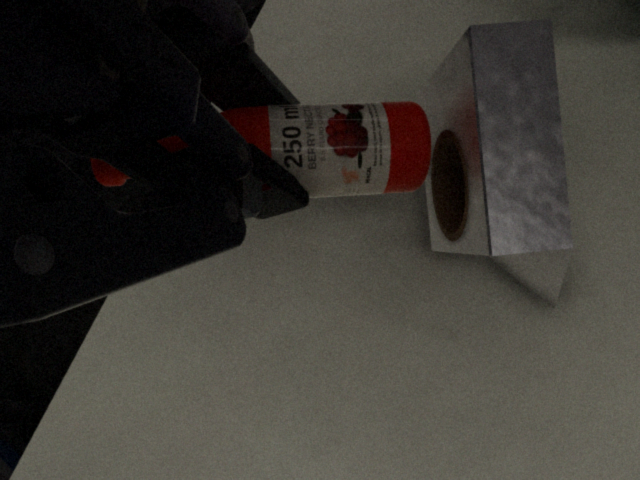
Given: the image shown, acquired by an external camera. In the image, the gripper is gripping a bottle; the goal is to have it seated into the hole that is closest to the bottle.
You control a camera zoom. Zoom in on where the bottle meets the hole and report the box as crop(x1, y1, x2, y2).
crop(250, 0, 520, 270)
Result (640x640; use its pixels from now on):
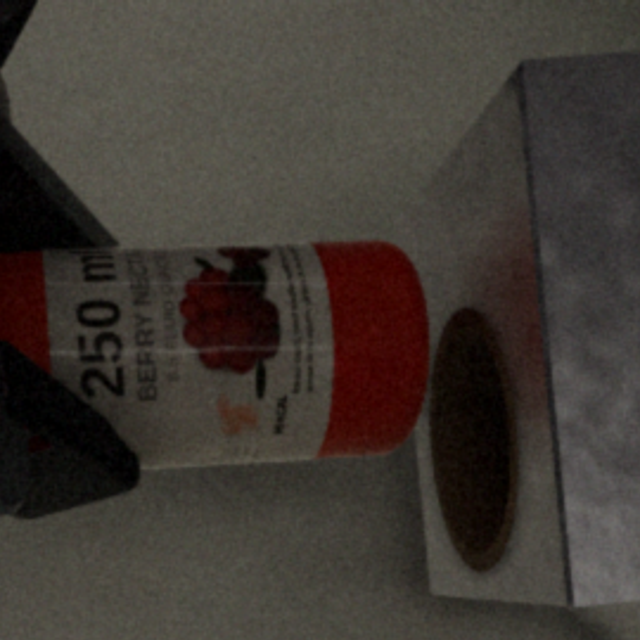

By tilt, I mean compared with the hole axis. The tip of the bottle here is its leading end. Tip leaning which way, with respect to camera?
Away from the camera.

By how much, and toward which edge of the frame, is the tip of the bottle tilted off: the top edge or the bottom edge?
2° toward the bottom edge

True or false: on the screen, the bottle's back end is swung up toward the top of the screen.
True

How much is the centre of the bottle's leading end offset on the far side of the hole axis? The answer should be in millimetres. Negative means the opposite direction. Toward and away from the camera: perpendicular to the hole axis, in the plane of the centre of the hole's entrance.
5

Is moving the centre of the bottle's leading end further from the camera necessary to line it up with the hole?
No

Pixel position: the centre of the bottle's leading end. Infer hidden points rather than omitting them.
(398, 348)

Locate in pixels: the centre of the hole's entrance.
(468, 441)

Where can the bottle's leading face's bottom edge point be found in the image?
(401, 447)

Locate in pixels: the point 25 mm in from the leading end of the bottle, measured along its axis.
(237, 356)

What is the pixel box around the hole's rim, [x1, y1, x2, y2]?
[435, 327, 510, 553]

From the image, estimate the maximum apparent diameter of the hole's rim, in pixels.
226 px

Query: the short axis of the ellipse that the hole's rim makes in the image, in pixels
74 px

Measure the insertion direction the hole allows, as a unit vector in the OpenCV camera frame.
[0.99, -0.10, 0.04]

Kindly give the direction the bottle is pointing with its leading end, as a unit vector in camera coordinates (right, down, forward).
[0.99, -0.07, 0.12]

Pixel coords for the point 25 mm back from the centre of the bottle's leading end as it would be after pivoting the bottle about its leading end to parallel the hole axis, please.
(235, 363)

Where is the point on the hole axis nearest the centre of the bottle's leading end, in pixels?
(413, 446)
